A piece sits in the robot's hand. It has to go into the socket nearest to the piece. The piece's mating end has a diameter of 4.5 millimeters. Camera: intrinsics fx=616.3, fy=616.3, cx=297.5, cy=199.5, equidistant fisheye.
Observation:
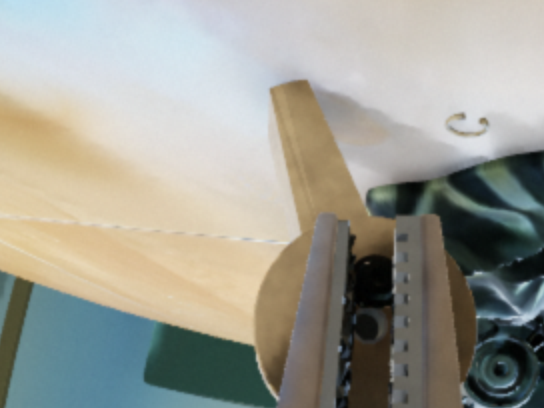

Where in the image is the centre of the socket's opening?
(369, 324)
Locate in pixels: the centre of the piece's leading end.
(364, 297)
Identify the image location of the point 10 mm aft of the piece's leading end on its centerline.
(378, 279)
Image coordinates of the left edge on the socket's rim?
(353, 325)
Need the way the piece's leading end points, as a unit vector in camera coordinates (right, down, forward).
[-0.14, 0.46, 0.87]
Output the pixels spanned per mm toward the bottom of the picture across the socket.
4.6
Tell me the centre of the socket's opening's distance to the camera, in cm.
13.3 cm
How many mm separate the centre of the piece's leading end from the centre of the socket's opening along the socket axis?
Unclear from nearly end-on: probably 8 to 22 mm. A look from the side would settle it.
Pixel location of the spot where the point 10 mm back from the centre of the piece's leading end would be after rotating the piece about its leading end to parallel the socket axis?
(373, 287)
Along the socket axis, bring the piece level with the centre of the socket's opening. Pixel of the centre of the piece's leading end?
(352, 311)
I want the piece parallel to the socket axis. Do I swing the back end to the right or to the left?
Left
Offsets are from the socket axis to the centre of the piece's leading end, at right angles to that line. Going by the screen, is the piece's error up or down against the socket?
The error is up on the screen.
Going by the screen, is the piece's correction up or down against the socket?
The correction is down on the screen.
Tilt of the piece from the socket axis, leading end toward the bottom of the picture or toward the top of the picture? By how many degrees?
Down, 9°
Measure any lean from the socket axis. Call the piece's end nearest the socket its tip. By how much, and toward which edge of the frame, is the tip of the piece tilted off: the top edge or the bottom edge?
9° toward the bottom edge
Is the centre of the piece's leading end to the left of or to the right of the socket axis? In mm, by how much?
Left, 3.6 mm
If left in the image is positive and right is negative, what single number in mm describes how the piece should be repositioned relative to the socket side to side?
-3.6 mm
